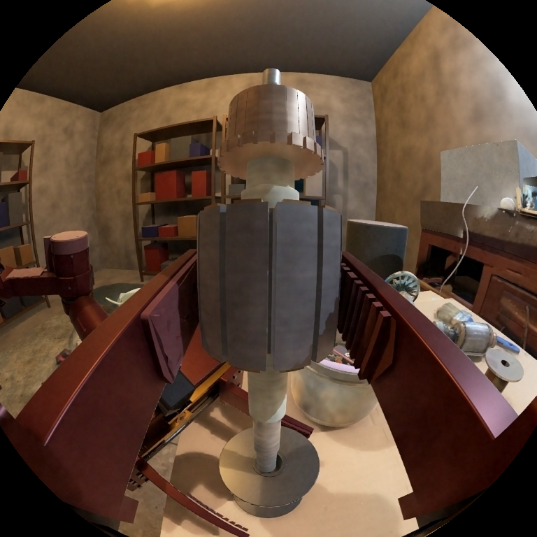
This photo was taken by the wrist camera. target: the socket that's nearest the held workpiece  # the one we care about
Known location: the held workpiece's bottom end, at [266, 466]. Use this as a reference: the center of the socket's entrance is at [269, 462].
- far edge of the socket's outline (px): [269, 452]
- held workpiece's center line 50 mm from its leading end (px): [267, 402]
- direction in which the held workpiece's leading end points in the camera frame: [-0.01, 1.00, 0.08]
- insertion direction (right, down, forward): [-0.01, 0.96, 0.30]
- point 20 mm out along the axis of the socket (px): [270, 449]
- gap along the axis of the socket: 2.9 mm
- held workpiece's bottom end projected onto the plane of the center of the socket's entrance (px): [266, 467]
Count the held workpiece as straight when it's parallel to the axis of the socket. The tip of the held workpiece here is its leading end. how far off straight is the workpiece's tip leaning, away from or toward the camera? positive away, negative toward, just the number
-12°
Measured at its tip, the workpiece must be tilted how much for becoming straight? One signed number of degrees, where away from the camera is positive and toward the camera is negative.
+12°
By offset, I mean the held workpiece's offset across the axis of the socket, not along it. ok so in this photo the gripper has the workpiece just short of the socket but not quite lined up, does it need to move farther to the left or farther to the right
farther to the right
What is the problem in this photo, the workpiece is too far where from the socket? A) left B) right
A
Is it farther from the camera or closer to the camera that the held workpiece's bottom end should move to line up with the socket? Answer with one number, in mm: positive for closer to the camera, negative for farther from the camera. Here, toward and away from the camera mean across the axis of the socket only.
-3.5
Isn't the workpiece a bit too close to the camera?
Yes
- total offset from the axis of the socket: 3.9 mm
